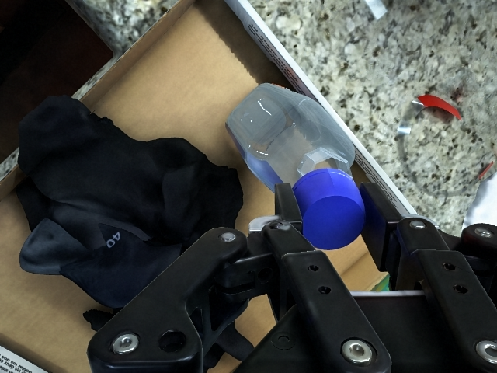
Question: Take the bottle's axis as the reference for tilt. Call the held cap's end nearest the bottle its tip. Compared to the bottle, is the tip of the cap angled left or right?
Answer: Right.
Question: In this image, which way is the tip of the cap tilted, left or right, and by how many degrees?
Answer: Right, 9.1 degrees
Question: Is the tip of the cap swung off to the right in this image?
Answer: Yes.
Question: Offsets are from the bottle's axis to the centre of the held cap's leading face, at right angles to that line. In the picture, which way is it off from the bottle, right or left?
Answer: left
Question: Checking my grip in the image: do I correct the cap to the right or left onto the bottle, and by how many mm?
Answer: Right, 15 mm
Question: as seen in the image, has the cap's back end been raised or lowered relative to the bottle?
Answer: it's been lowered.
